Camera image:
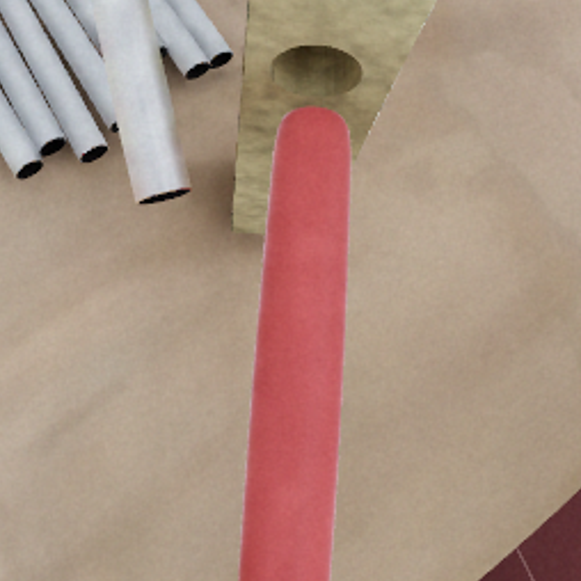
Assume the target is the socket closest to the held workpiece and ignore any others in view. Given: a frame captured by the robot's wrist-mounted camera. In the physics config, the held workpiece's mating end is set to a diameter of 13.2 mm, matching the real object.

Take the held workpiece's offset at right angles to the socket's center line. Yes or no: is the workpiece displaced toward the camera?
No
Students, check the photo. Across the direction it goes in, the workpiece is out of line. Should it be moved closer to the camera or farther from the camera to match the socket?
Closer
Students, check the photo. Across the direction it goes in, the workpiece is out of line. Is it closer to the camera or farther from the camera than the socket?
Farther
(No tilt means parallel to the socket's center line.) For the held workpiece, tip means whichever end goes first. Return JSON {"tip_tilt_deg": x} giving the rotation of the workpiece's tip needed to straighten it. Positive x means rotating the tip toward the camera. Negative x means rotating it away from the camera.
{"tip_tilt_deg": 4}
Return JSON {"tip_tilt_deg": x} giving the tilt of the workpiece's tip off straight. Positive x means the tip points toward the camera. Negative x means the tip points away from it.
{"tip_tilt_deg": -4}
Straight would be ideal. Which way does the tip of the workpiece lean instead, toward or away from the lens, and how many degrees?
Away from the lens, 4°
